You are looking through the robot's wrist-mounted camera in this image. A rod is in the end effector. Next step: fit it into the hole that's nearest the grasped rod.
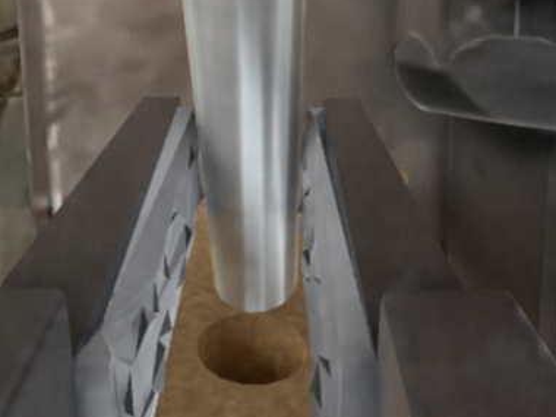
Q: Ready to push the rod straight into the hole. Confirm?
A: Not yet. Swing the rod's back end 5° to the right and 17° away from the viewer, pivoting on its leading end. Then guide it straight in.
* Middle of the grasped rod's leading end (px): [256, 286]
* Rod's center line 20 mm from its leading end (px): [251, 164]
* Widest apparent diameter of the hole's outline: 111 px
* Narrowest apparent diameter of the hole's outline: 71 px
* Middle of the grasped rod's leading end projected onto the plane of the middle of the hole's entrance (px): [252, 348]
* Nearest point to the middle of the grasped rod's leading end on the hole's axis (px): [256, 284]
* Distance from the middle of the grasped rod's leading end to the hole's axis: 0.5 mm
